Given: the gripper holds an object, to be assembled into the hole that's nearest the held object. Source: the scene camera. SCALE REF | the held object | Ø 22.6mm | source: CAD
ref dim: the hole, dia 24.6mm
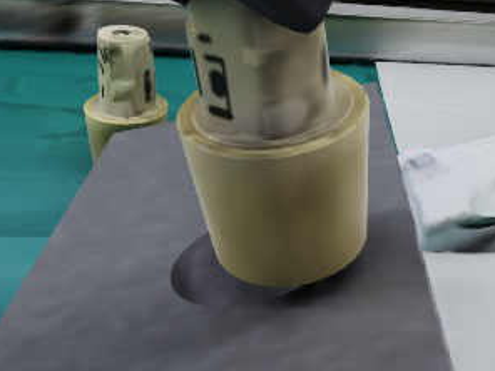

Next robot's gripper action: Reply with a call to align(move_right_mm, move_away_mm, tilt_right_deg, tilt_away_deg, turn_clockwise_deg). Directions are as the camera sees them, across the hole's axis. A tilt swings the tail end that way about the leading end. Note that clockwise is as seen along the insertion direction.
align(-4.8, 5.8, -5, 9, 0)

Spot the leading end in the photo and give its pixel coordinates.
(291, 237)

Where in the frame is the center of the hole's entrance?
(257, 252)

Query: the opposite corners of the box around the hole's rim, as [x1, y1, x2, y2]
[170, 208, 344, 307]

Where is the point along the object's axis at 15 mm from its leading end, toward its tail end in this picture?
(278, 138)

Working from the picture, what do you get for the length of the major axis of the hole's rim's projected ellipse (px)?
179

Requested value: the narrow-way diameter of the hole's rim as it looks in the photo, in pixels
87

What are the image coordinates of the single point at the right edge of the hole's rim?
(343, 228)

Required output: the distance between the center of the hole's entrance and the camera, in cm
10.8 cm

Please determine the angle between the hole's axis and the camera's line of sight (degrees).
61

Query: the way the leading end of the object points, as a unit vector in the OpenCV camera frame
[0.03, 0.84, 0.55]

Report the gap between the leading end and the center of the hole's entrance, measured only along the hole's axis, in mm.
4.1

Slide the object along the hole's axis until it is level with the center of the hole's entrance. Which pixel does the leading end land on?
(298, 263)
